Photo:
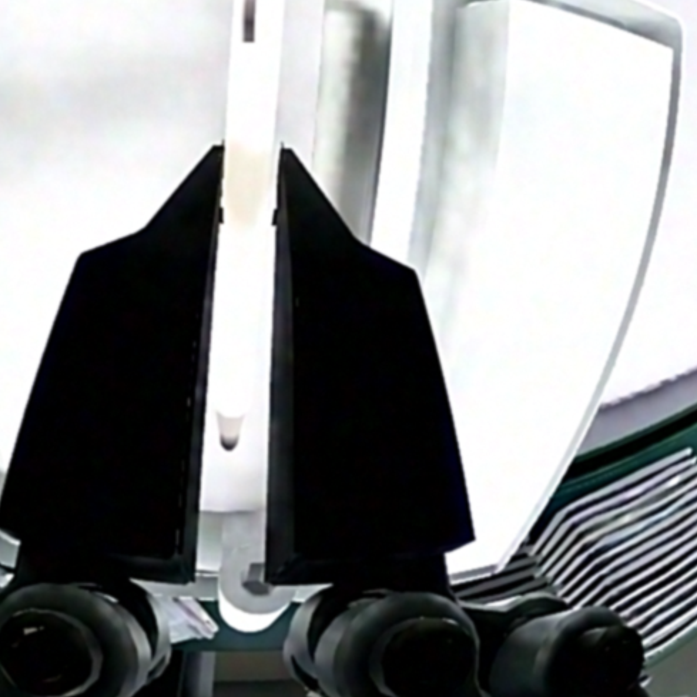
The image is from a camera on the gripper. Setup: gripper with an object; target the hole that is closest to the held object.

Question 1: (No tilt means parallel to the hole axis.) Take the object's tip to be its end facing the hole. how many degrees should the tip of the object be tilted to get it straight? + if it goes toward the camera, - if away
-15°
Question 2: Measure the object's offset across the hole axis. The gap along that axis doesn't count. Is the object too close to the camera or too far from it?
Too far
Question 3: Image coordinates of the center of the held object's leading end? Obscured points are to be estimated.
(228, 447)
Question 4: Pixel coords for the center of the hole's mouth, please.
(259, 578)
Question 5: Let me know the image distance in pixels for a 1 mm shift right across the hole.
4.2
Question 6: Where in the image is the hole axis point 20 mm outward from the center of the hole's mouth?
(265, 561)
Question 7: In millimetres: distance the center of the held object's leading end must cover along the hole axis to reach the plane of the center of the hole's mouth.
Unclear when looking along the axis: roughly 16 to 30 mm. A side view would settle it.
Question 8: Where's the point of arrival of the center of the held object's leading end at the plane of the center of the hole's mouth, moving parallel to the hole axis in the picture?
(227, 487)
